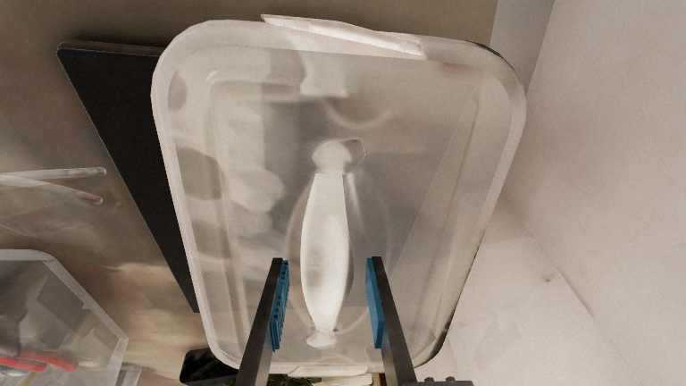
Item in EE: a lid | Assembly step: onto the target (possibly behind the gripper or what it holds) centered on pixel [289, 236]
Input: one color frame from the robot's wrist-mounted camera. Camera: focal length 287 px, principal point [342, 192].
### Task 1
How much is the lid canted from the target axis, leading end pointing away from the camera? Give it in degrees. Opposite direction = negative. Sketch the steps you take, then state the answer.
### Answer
If it were straight, the lid would be seen about 55° from end-on
It's seen about 40° from end-on
Its back end leans 55 - 40 = 15° towards the camera, so its leading end points away from the camera
Final answer: +15

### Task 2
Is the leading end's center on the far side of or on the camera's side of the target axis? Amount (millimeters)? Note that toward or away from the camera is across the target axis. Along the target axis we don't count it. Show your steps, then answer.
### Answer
Leading end at [334, 250], target at [289, 236]
Gap along the axis ≈ 37.5 mm
Pushed straight on, it lands at [330, 209]
Its miss has a component of 25.9 px towards the camera
Scale that way ≈ 0.83 px/mm
Offset = 25.9 / 0.83 = 31.2 mm
Final answer: Camera's side, 31.2 mm

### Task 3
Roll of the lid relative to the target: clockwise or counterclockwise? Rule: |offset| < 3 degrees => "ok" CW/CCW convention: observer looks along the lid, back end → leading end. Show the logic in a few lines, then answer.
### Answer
Across its leading end, its midline runs from [188, 246] to [470, 254]
Matched to the target, that would run from [187, 243] to [469, 257]
So it's rolled about 2° counterclockwise
Final answer: ok

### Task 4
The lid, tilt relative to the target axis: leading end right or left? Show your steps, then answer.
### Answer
Leading end at [334, 250]
10 mm back along its center line: [334, 261]
If it were straight, that would be at [335, 263]
The difference has a component of 1.1 px left
At about 1.57 px/mm, that's 1.1 / 1.57 = 0.7 mm
Its back end leans asin(0.7 / 10) = 4° that way, so its leading end points right
Final answer: Right
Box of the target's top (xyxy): [51, 51, 476, 313]
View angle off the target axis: 52 degrees
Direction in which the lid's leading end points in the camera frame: [-0.04, -0.48, 0.88]
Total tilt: 15 degrees
